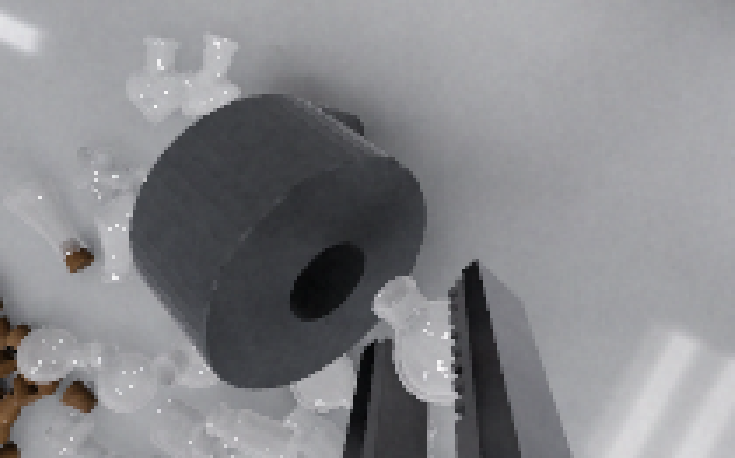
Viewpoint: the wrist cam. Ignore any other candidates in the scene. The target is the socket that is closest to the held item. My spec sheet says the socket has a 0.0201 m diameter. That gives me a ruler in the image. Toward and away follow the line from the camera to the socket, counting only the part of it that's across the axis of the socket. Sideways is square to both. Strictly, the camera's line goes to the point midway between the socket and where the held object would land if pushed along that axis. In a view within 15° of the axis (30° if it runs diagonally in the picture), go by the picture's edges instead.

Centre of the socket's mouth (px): (329, 282)

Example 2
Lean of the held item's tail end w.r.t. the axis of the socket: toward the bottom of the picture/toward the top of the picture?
Down

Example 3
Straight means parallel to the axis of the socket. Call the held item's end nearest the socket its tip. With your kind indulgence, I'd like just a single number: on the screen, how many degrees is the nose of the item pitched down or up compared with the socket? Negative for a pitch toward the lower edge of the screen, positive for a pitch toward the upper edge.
+6°
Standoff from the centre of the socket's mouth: 15.0 mm
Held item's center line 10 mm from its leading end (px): (423, 328)

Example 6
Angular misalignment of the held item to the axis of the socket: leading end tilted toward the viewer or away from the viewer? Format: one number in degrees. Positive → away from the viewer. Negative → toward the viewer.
2
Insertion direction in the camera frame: [-0.65, -0.51, 0.56]
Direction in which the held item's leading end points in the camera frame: [-0.57, -0.57, 0.59]
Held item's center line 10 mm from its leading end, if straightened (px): (428, 325)
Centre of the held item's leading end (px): (392, 294)

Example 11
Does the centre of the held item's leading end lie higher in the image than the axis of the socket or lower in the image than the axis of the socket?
Higher

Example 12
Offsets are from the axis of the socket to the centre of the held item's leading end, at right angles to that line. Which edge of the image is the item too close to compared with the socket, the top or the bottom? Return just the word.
top
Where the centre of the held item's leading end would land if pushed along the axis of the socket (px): (344, 253)
